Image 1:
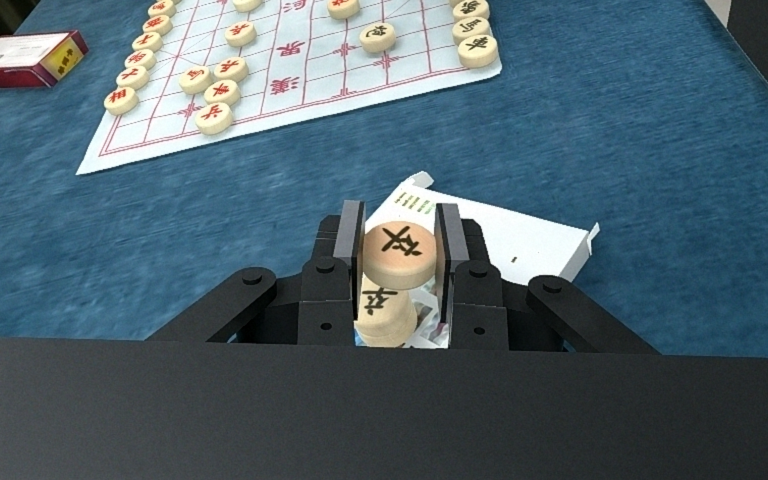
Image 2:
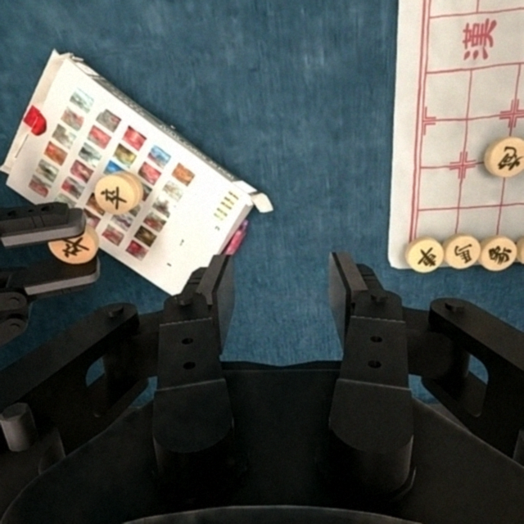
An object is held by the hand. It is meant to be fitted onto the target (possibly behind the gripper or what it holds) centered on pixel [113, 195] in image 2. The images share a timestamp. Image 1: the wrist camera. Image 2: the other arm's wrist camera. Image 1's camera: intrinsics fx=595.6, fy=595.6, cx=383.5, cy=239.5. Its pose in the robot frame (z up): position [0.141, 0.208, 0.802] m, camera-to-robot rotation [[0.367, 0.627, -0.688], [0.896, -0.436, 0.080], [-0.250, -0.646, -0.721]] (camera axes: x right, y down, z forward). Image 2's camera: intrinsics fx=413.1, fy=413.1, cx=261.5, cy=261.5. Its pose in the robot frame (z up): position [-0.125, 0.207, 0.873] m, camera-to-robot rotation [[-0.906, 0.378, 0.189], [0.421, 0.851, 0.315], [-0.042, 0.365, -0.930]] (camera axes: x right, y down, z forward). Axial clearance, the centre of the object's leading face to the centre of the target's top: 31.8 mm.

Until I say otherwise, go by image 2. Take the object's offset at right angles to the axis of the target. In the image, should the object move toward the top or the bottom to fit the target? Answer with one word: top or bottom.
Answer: top
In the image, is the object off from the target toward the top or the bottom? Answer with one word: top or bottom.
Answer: bottom
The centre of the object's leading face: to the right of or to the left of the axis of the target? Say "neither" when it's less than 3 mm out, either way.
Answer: Left
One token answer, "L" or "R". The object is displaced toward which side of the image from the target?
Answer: L
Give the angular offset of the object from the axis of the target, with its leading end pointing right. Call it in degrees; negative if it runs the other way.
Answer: -7
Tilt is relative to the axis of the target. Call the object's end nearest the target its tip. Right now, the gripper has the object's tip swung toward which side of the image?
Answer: Left
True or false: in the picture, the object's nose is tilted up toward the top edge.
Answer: True
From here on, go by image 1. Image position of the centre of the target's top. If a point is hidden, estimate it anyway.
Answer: (375, 297)
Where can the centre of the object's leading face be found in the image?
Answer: (398, 265)
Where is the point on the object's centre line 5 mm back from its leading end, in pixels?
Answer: (399, 254)
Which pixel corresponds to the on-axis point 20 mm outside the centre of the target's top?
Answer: (361, 266)
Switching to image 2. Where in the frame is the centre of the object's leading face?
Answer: (76, 237)
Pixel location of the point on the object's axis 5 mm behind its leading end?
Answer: (74, 241)
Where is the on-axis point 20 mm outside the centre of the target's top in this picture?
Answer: (100, 203)
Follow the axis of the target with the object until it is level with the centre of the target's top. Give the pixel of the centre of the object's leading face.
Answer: (99, 221)
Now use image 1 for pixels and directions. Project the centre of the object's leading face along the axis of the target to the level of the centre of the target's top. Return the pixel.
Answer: (418, 317)
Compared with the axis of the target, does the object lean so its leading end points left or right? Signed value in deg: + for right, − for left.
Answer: -16
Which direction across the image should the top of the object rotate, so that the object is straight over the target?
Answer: Left
